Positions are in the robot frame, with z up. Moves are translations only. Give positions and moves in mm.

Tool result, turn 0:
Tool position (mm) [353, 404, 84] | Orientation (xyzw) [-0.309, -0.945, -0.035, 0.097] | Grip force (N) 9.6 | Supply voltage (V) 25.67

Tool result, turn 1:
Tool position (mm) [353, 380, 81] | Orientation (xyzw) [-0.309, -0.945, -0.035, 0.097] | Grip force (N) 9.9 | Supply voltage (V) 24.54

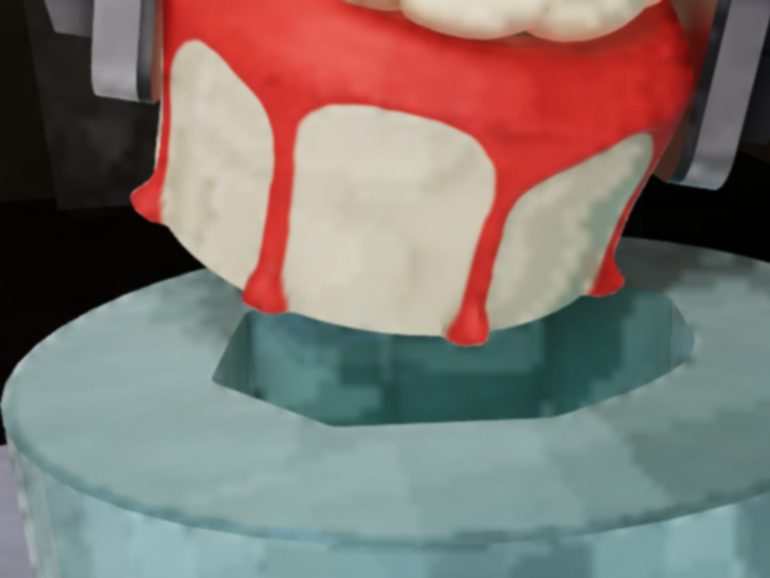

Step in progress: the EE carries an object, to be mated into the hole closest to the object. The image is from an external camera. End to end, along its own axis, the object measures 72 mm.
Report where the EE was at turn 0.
[353, 404, 84]

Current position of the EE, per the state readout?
[353, 380, 81]

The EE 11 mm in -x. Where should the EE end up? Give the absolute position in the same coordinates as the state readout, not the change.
[342, 380, 81]

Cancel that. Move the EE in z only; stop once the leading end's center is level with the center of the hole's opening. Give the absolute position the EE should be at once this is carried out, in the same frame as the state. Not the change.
[353, 380, 61]
